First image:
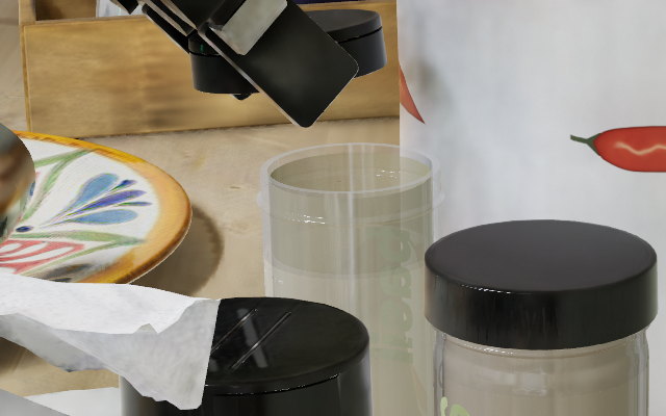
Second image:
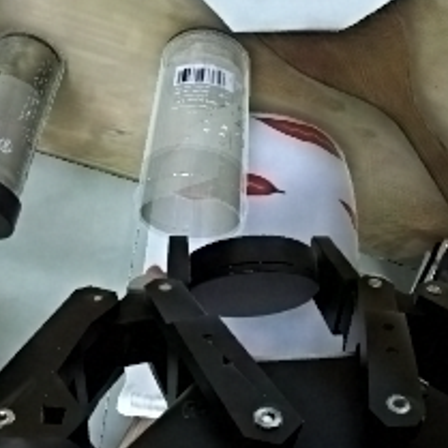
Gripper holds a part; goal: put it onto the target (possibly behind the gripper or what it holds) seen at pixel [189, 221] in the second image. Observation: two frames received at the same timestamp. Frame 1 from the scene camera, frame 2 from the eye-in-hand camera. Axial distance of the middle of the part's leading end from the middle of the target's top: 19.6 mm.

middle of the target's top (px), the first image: (349, 167)
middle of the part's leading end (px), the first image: (290, 74)
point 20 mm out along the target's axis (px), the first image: (347, 91)
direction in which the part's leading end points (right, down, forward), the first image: [0.12, 0.97, 0.21]
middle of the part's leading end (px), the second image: (249, 265)
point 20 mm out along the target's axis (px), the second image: (183, 266)
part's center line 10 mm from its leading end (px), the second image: (251, 290)
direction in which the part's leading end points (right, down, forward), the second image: [0.01, -0.85, 0.52]
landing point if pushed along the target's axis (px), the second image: (251, 219)
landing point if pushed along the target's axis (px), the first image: (293, 146)
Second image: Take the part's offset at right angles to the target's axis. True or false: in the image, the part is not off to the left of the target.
True
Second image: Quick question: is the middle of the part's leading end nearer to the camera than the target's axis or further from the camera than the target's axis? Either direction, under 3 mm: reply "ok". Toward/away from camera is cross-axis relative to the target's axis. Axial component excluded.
nearer
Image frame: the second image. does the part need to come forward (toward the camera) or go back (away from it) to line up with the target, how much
back, 5.6 mm
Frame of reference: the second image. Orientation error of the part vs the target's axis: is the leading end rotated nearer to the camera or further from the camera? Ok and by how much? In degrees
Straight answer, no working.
further, 3°
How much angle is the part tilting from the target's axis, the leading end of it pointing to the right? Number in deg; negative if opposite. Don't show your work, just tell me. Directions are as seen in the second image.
-7
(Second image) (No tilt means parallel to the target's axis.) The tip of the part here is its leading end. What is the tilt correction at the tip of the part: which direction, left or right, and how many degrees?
Right, 7°
